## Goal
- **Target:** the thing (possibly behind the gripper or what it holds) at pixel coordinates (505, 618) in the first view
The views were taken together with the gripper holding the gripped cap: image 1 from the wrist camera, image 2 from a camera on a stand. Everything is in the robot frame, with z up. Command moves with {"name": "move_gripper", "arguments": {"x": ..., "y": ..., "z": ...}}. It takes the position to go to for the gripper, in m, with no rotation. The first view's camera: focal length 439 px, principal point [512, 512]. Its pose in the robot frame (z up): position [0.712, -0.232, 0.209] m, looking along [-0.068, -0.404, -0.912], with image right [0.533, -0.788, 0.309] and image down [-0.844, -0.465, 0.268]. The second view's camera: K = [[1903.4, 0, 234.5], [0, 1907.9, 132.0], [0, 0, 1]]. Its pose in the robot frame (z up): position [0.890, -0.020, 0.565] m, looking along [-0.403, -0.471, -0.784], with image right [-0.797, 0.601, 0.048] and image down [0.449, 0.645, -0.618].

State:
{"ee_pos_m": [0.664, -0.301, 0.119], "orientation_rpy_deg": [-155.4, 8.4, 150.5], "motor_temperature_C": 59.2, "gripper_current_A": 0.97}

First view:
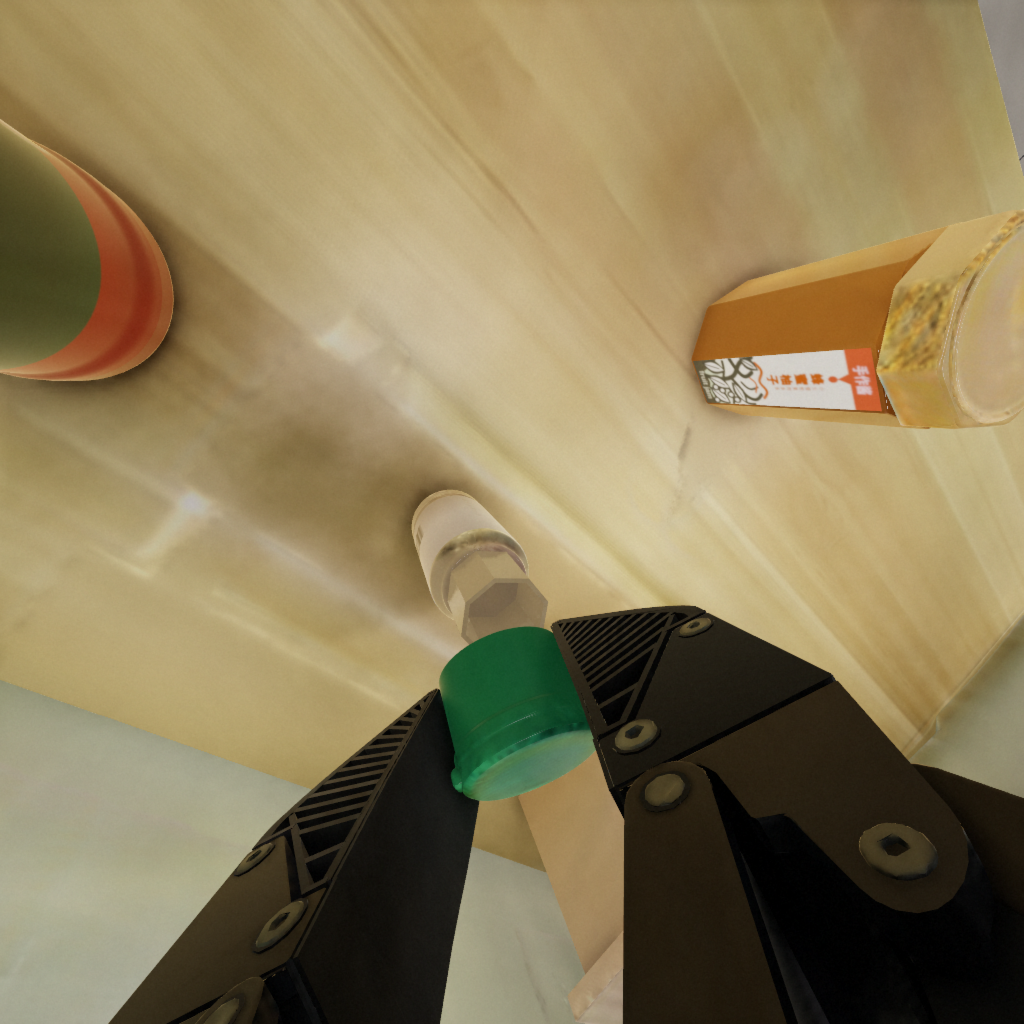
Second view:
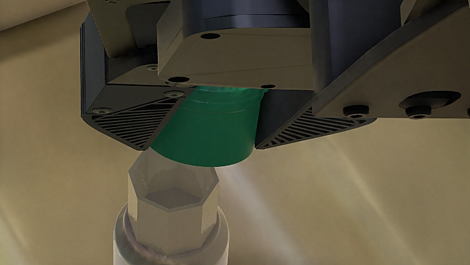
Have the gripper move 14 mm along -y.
{"name": "move_gripper", "arguments": {"x": 0.664, "y": -0.315, "z": 0.119}}
